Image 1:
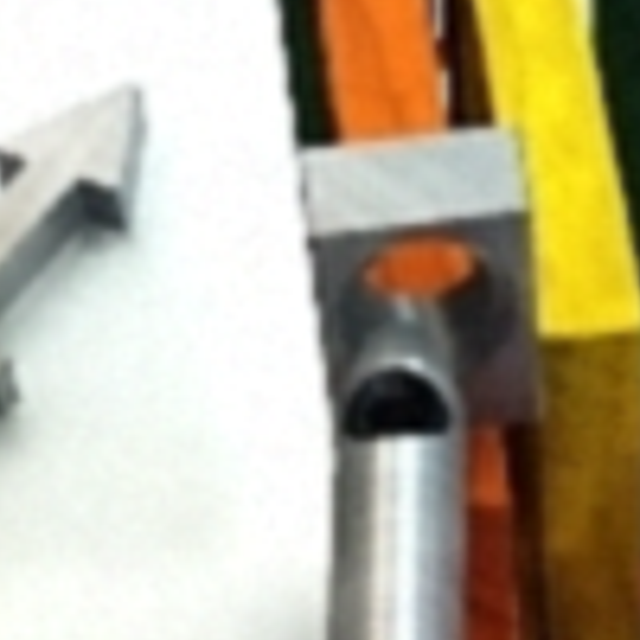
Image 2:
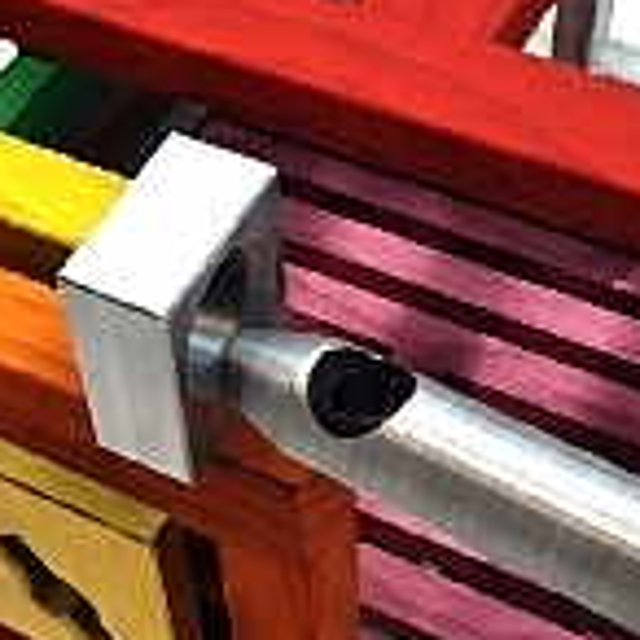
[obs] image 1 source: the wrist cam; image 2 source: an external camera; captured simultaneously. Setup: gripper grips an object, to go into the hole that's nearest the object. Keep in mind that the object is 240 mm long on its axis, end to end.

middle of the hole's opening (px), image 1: [427, 310]
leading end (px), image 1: [402, 347]
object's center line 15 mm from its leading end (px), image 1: [398, 509]
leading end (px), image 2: [236, 359]
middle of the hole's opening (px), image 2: [231, 316]
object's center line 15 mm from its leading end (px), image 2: [434, 455]
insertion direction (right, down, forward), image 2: [-0.85, -0.38, 0.37]
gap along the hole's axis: 1.3 mm
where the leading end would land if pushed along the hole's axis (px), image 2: [218, 352]
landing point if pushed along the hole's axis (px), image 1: [400, 333]
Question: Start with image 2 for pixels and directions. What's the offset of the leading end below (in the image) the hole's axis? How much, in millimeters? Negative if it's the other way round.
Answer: 2.4
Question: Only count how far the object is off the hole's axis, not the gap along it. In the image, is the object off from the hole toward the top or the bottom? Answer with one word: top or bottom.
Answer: bottom
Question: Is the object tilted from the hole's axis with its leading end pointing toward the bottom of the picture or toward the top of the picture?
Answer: up
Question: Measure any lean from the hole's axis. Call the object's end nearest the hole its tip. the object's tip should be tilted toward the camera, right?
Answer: yes
